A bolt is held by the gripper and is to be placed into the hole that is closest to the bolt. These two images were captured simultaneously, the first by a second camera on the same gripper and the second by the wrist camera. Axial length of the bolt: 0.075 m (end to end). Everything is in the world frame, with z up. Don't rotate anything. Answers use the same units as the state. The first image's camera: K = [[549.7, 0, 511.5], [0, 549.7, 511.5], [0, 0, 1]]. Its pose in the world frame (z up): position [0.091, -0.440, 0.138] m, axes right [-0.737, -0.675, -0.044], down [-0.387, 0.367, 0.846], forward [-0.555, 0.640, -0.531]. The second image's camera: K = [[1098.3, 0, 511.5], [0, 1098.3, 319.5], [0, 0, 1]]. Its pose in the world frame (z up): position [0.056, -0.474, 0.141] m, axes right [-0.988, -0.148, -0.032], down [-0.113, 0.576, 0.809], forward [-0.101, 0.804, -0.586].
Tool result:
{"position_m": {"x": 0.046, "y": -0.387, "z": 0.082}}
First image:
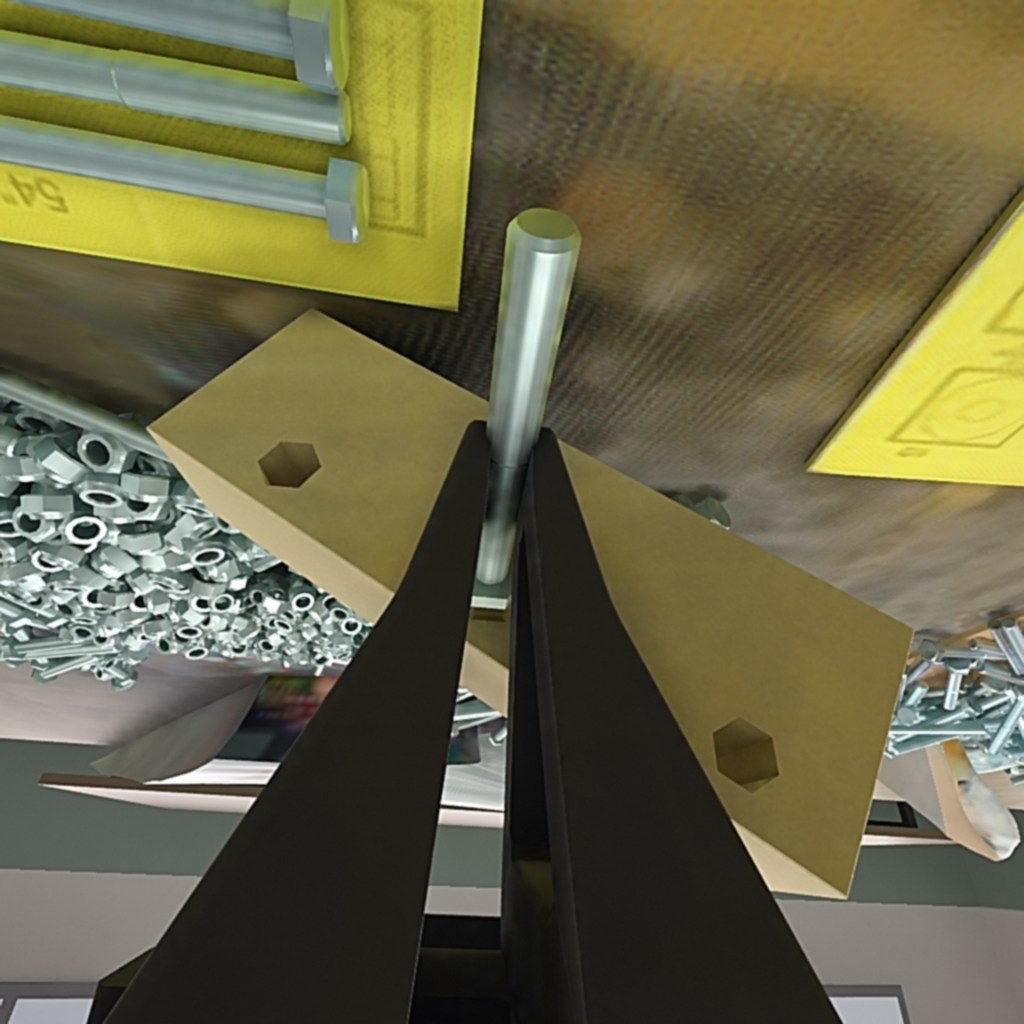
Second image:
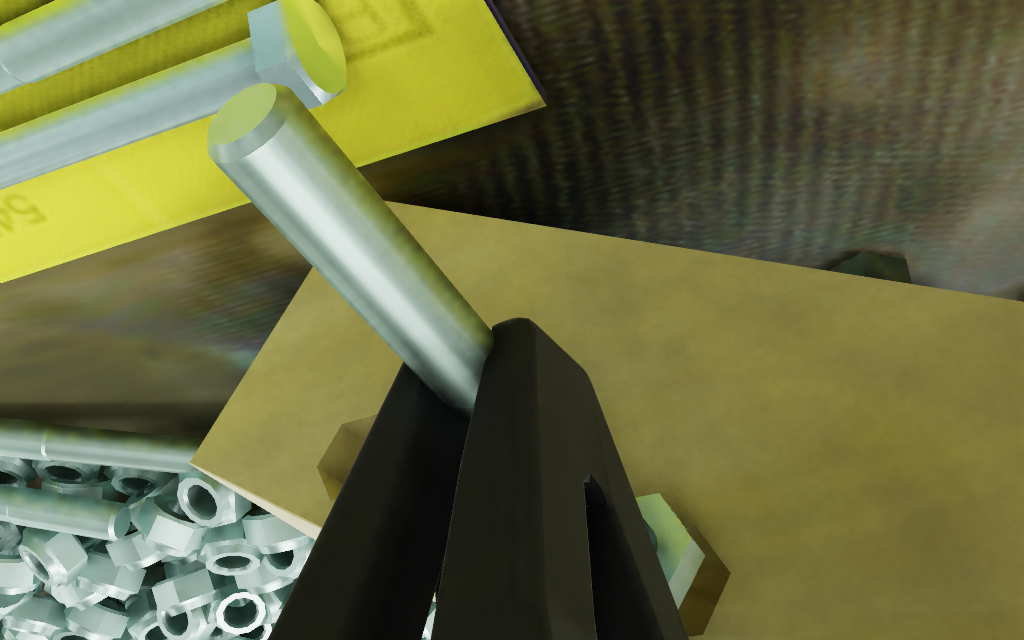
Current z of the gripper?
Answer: 0.082 m

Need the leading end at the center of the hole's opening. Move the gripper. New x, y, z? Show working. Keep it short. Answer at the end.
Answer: Now at {"x": 0.046, "y": -0.387, "z": 0.082}
Move by {"x": -0.004, "y": 0.004, "z": 0.000}
x: 0.046 - 0.004 = 0.042
y: -0.387 + 0.004 = -0.383
z: 0.082 + 0.000 = 0.082
=> {"x": 0.042, "y": -0.383, "z": 0.082}
